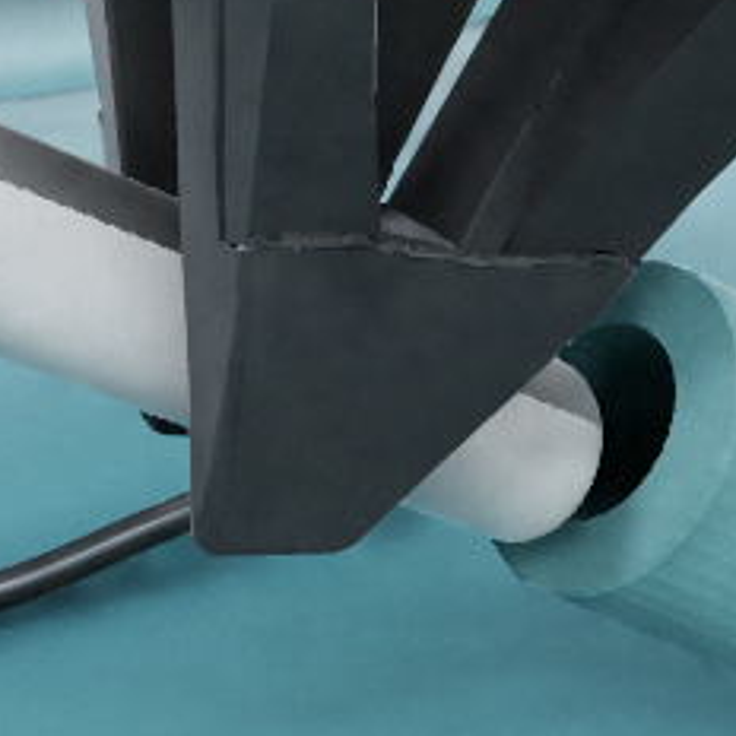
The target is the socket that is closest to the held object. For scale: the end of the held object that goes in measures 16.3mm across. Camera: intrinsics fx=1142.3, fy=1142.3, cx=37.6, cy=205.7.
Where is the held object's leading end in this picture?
(537, 453)

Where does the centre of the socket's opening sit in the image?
(592, 419)

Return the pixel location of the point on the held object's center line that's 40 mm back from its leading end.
(120, 288)

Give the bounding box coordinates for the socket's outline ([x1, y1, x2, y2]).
[520, 323, 675, 520]

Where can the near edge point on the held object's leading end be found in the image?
(603, 485)

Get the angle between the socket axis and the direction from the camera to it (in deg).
54 degrees

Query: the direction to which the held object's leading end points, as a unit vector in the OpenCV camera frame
[0.90, 0.37, 0.24]

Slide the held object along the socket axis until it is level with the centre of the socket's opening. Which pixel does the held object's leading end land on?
(566, 466)

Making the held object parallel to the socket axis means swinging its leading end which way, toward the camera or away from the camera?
toward

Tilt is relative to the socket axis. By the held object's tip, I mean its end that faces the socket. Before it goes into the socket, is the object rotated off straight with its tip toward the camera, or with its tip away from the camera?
It's rotated with its tip away from the camera.

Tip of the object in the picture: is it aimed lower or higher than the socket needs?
higher

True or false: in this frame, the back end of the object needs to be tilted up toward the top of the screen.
True

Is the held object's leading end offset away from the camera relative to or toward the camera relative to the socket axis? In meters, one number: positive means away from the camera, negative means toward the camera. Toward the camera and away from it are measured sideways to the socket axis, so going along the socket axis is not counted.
0.001
